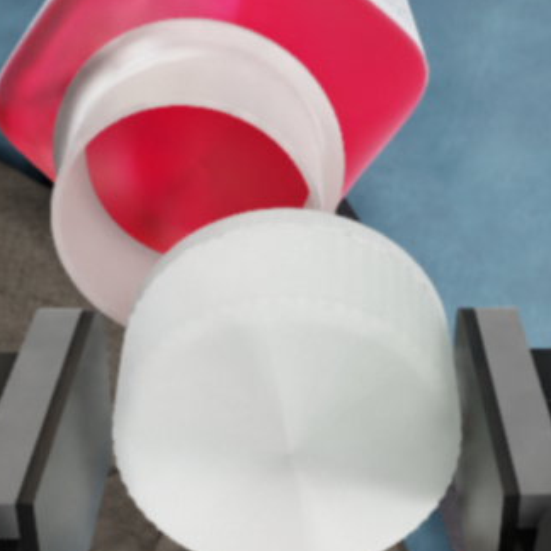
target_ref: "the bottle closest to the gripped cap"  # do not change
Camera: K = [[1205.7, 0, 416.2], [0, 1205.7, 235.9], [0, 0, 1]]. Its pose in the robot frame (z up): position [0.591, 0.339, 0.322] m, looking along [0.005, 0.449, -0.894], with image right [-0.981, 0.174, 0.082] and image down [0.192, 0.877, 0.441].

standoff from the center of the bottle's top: 7.5 mm
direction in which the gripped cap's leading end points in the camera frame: [-0.08, -0.50, 0.86]
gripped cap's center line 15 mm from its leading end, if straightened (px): (288, 416)
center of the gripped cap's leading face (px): (290, 349)
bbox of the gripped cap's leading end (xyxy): [127, 207, 448, 473]
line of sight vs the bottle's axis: 26°

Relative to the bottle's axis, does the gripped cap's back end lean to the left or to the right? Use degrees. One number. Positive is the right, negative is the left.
1
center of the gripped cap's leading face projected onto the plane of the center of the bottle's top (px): (290, 319)
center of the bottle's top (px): (188, 227)

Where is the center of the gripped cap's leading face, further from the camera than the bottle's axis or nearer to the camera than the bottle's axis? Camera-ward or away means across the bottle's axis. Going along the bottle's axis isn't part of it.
further

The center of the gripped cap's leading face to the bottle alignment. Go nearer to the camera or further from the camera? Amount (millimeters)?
nearer, 12.0 mm

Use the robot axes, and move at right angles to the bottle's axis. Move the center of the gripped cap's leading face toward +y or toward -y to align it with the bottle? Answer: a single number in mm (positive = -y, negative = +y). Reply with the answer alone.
16.0

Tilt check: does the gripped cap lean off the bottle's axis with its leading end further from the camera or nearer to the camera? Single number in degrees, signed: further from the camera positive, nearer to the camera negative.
-4

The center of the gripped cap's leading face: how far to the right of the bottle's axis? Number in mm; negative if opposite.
14.2

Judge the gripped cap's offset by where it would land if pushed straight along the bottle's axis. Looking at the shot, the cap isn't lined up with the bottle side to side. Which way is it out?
Right

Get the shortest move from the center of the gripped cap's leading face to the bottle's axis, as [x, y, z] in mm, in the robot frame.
[9.6, -16.0, 0.0]

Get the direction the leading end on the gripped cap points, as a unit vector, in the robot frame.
[-0.01, -0.07, -1.00]

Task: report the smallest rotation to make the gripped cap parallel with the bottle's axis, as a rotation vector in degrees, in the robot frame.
[4, -1, 0]
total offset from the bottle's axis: 18.6 mm
